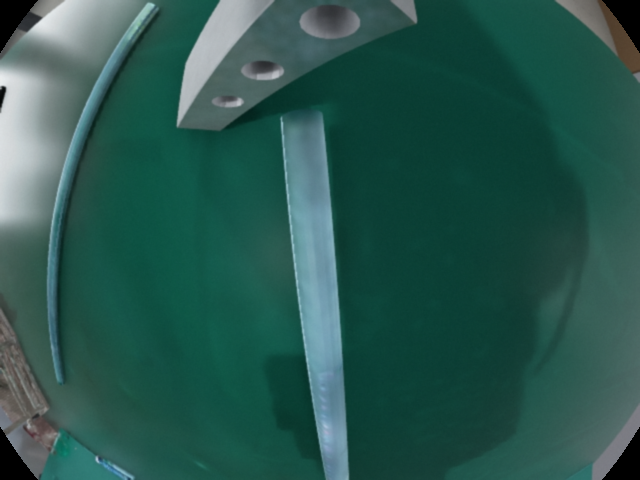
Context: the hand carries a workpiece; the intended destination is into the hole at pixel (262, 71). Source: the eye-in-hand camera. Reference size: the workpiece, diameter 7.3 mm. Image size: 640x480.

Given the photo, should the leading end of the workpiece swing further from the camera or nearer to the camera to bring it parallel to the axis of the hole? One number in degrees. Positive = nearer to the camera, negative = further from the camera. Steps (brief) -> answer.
If it were straight, the workpiece would be seen about 72° from end-on
It's seen about 71° from end-on
Its back end leans 72 - 71 = 1° nearer to the camera, so its leading end points further from the camera
So: 1
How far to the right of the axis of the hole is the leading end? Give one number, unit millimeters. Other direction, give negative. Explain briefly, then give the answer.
Leading end at (301, 116), hole at (262, 71)
Gap along the axis ≈ 9.5 mm
Pushed straight in, it lands at (303, 70)
Its miss has a component of 40.9 px to the right
Scale that way ≈ 5.41 px/mm
Offset = 40.9 / 5.41 = 7.6 mm
So: 7.6
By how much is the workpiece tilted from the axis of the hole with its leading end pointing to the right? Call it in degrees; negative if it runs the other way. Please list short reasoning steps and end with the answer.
Leading end at (301, 116)
50 mm back along its center line: (325, 370)
If it were straight, that would be at (300, 370)
The difference has a component of 24.9 px to the right
At about 4.7 px/mm, that's 24.9 / 4.7 = 5.3 mm
Its back end leans asin(5.3 / 50) = 6° that way, so its leading end points to the left
So: -6
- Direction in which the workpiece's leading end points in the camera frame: [-0.09, -0.98, -0.15]
